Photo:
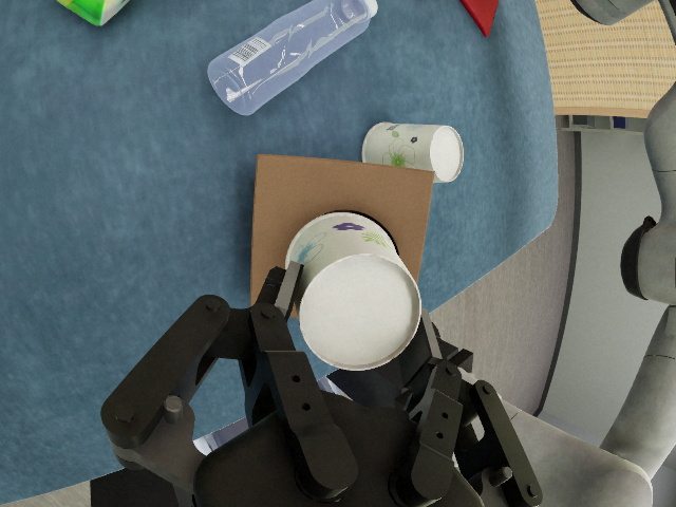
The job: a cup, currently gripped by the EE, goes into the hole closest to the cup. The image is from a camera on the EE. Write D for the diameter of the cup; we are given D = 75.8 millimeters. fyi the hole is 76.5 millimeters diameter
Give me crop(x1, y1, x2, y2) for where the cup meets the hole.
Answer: crop(210, 130, 430, 350)
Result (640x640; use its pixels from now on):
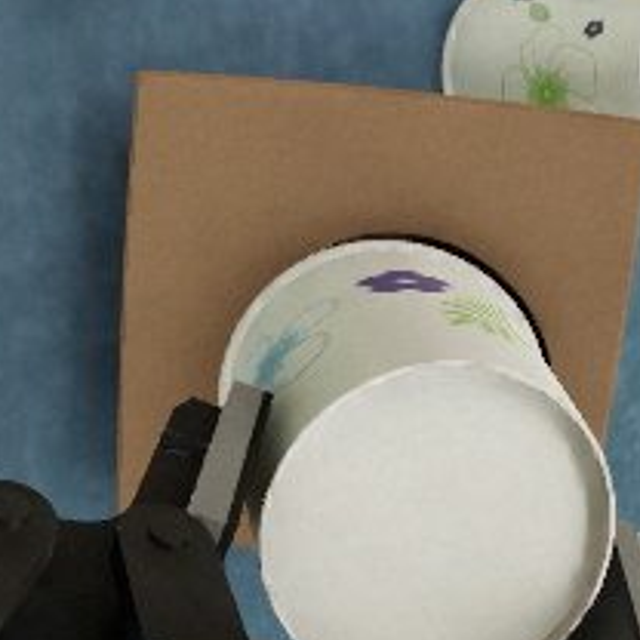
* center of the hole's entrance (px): [395, 385]
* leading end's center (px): [383, 401]
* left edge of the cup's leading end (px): [219, 403]
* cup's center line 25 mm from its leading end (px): [395, 430]
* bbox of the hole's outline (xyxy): [246, 233, 551, 526]
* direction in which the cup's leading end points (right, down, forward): [-0.09, -0.19, 0.98]
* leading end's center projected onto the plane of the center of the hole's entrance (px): [394, 385]
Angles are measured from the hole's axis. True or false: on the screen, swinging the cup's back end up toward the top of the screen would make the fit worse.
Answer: True
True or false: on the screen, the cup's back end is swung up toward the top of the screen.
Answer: True
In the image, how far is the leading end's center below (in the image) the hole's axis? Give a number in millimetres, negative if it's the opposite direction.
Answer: -0.2
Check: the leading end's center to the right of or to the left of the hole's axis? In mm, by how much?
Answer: 0.2 mm left
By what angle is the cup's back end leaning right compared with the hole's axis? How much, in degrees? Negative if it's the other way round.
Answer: +16
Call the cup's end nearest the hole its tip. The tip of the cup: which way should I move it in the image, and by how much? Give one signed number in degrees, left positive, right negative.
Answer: -16°
